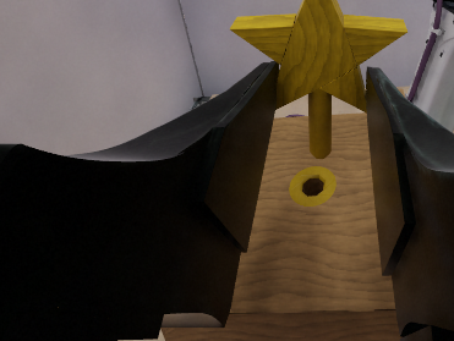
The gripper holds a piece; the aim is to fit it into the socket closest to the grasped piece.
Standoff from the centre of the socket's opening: 26.0 mm
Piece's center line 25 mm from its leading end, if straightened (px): (314, 107)
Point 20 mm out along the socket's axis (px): (308, 154)
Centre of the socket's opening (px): (312, 185)
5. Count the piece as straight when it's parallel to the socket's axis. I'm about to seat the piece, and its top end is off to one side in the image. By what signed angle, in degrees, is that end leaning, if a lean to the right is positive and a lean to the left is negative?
5.3°
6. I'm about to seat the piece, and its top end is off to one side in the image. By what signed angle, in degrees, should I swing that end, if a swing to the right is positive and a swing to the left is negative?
-5.3°
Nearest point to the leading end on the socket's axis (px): (306, 144)
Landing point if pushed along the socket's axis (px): (326, 194)
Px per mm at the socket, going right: 2.0
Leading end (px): (320, 152)
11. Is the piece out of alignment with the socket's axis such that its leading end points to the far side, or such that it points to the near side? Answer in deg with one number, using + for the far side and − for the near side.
4.8
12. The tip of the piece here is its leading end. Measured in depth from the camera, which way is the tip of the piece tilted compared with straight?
Away from the camera
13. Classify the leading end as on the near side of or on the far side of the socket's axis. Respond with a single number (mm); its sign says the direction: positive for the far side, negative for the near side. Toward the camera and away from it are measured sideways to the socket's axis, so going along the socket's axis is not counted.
-7.2
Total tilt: 7.1 degrees
